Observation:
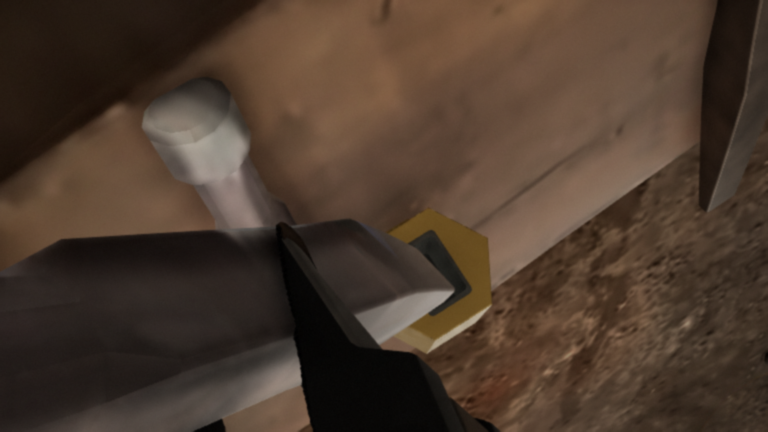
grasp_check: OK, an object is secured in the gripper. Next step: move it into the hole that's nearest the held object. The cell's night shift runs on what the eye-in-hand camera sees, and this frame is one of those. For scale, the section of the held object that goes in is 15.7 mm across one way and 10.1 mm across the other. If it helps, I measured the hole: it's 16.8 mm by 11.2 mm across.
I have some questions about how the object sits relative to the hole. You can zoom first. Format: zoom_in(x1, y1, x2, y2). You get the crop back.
zoom_in(310, 160, 520, 370)
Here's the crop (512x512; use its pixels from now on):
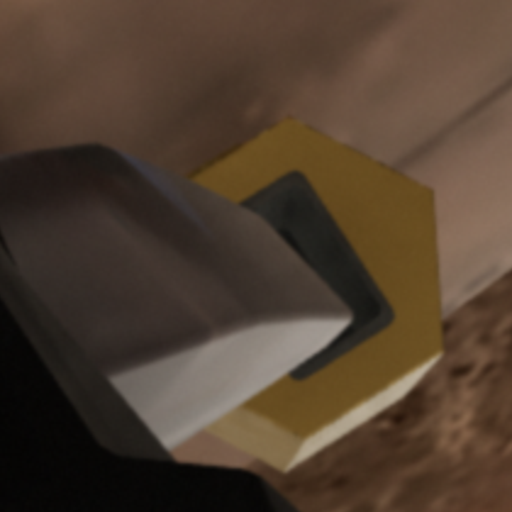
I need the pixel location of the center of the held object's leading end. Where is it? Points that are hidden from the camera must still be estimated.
(289, 281)
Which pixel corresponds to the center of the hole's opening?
(297, 274)
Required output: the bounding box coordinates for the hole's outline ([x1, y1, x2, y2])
[210, 181, 385, 369]
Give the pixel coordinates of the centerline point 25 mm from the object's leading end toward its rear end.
(243, 292)
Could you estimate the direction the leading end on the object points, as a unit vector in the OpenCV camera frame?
[0.22, 0.02, 0.98]
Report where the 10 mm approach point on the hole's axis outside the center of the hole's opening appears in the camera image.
(303, 257)
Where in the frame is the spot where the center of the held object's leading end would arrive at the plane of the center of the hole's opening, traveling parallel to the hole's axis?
(287, 289)
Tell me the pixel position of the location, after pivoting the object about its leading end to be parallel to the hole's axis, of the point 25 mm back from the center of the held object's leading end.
(305, 236)
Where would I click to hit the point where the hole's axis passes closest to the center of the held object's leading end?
(300, 266)
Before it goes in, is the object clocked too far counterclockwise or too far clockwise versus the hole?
counterclockwise
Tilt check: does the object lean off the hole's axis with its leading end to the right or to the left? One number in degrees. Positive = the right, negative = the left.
13
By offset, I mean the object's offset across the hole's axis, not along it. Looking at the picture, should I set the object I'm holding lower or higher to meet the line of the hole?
higher
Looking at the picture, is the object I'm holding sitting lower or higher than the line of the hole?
lower
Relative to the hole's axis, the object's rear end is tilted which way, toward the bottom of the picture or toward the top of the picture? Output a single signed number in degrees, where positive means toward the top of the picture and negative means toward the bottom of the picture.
-12
